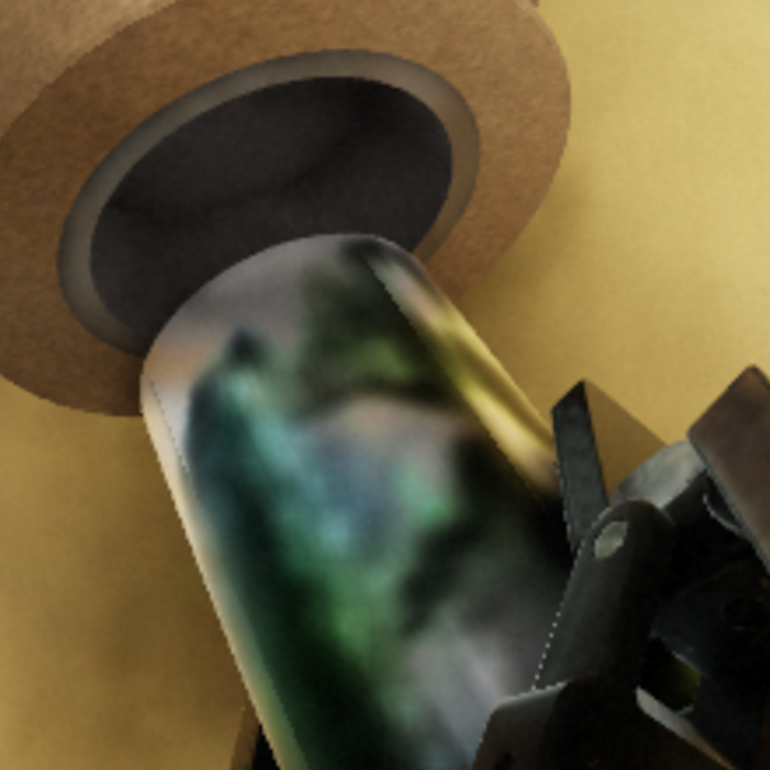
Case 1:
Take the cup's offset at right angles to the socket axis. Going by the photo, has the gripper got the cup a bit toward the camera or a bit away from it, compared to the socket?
A bit away from the camera, 25.0 mm.
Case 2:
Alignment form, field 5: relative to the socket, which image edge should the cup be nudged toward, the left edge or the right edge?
Right edge
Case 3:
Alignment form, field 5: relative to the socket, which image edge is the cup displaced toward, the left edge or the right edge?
Left edge
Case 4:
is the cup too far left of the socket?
yes
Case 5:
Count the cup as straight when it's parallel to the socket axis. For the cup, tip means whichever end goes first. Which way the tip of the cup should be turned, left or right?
It should be turned to the right.
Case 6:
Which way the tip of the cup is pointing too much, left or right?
It points too much to the left.
